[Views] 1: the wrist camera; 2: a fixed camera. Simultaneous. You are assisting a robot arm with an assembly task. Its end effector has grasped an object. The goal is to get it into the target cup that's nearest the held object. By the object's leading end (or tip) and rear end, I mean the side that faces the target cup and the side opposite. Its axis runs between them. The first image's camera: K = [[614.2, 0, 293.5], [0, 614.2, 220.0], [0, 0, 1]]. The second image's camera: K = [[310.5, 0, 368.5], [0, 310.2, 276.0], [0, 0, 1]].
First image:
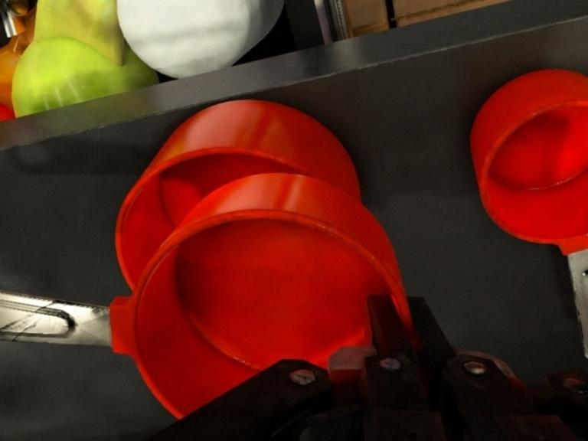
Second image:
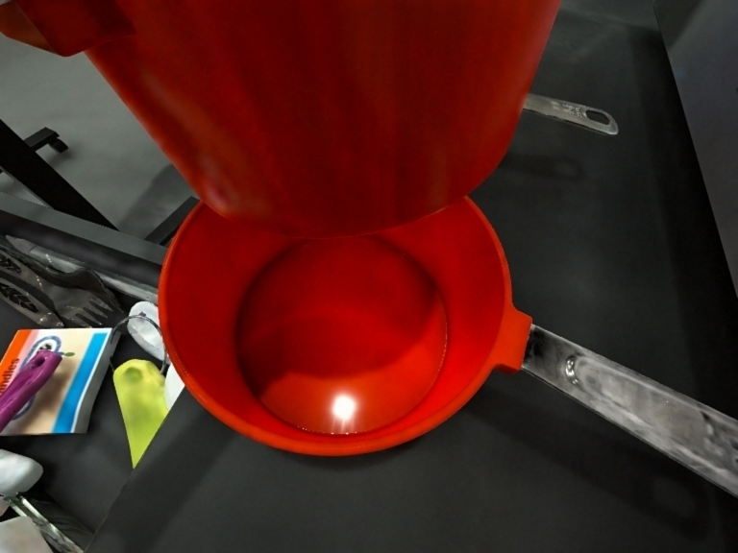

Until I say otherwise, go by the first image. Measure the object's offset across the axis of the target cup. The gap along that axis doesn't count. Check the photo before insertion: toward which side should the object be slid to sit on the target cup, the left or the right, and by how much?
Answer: The left, 15 mm
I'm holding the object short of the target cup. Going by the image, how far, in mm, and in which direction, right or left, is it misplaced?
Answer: 15 mm, right
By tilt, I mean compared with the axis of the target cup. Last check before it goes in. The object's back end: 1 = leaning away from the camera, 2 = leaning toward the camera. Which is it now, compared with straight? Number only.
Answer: 2
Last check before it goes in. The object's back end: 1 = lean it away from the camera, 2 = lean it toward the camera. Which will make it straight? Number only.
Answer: 1
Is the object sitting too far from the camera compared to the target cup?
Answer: No
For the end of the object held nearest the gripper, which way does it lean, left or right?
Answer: left
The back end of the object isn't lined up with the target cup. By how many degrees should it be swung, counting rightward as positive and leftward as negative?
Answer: +2.5°
